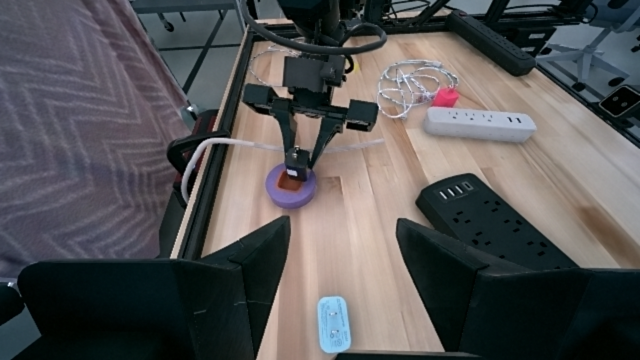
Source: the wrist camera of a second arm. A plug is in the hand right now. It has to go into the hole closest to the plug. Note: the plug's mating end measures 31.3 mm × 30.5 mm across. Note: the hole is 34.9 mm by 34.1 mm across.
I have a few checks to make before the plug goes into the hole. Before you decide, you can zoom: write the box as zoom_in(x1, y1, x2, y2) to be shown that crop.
zoom_in(250, 110, 350, 210)
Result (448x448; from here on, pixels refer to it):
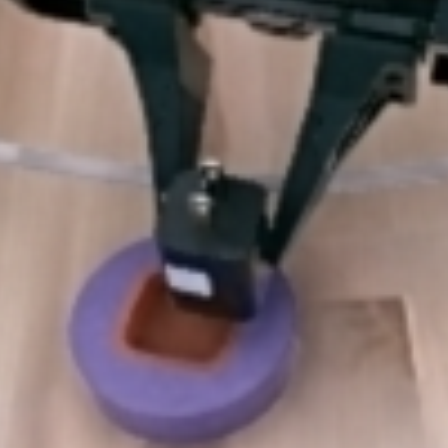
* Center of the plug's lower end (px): (222, 279)
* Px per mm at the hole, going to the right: 3.0
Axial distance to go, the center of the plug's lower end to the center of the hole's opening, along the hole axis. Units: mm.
Hard to tell from this far: roughly 0 to 21 mm. A closer look would settle it.
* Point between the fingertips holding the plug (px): (222, 257)
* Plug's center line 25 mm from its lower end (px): (215, 237)
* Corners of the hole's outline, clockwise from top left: (150, 267), (246, 285), (216, 367), (115, 347)
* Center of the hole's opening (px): (182, 315)
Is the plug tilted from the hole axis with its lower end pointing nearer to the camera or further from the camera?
Further
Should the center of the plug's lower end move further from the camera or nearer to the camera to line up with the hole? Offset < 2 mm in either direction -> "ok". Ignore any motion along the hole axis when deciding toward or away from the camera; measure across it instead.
Nearer
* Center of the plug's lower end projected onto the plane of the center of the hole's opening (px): (224, 293)
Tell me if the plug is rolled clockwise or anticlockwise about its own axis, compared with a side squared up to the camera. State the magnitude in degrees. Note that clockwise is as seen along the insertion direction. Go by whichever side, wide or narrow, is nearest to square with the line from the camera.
24° clockwise
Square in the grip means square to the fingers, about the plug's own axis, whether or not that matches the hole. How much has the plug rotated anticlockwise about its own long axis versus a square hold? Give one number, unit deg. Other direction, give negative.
0
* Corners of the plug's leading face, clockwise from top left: (190, 234), (278, 251), (255, 327), (163, 309)
